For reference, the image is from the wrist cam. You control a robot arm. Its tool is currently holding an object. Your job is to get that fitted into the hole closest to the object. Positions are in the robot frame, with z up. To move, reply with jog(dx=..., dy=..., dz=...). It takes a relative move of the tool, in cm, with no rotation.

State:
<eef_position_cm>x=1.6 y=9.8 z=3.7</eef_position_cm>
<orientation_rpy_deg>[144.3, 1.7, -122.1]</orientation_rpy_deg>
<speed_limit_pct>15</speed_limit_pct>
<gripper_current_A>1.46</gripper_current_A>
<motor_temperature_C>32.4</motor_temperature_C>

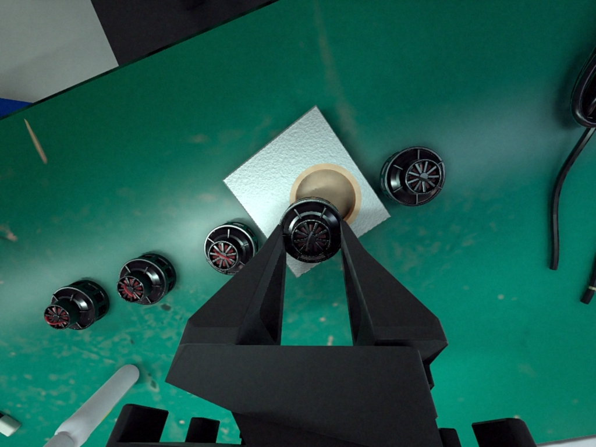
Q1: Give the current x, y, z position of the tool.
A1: x=1.6 y=9.8 z=3.7

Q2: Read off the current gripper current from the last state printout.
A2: 1.46 A
